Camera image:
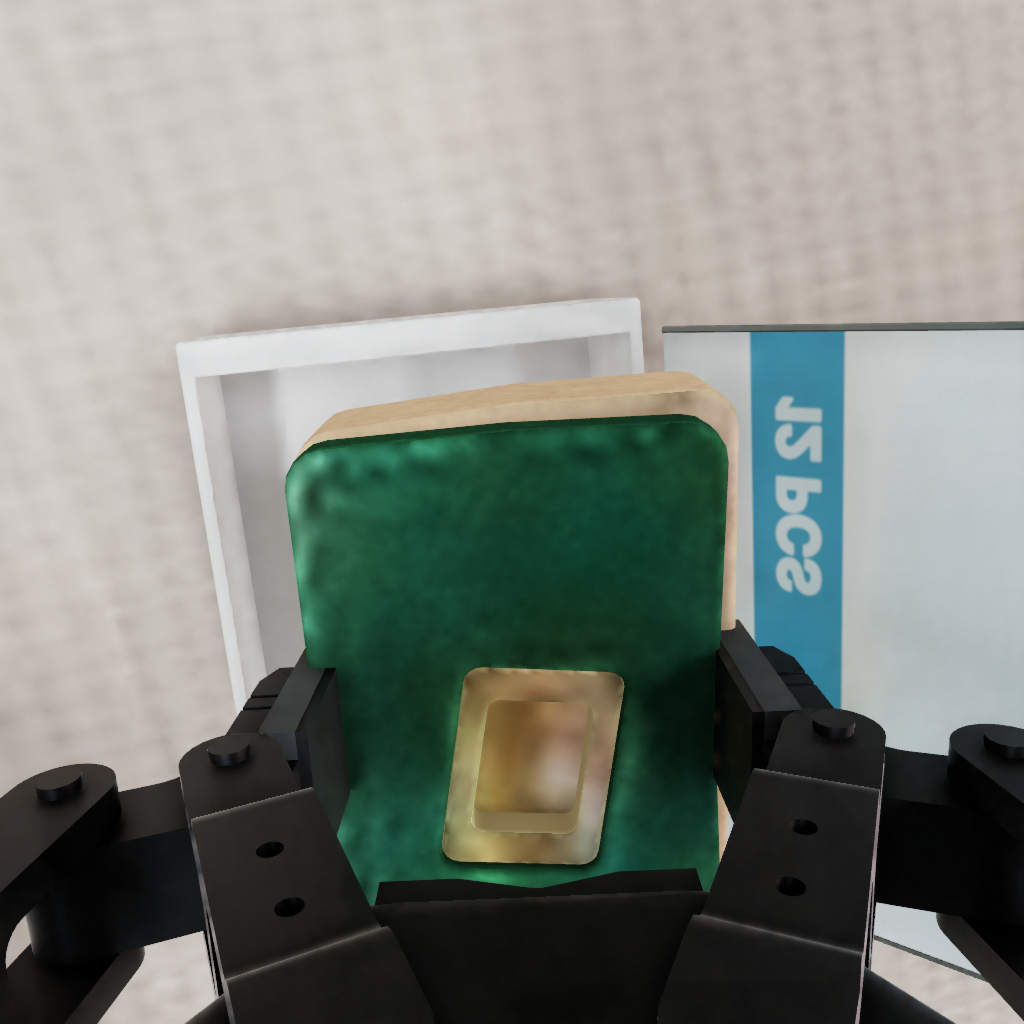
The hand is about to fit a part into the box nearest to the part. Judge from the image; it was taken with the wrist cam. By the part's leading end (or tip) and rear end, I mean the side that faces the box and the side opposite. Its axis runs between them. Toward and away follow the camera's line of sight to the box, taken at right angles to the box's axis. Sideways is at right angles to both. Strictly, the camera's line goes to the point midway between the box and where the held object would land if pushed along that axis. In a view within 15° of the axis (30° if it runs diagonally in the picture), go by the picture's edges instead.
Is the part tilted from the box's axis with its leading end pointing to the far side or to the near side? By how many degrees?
0.4° to the near side
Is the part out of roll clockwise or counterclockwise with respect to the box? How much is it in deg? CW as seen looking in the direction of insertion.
0.8° clockwise
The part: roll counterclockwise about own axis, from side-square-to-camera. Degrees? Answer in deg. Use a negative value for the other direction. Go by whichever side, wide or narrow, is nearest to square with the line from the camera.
+0.9
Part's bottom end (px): (521, 677)
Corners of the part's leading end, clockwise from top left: (300, 391), (709, 367), (705, 914), (368, 932)
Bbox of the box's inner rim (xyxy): [195, 336, 660, 940]
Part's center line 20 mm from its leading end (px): (524, 733)
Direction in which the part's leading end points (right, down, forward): [-0.01, -0.29, 0.96]
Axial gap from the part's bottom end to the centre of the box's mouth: 2.0 cm
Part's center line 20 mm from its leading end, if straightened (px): (544, 724)
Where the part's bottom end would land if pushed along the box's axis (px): (503, 640)
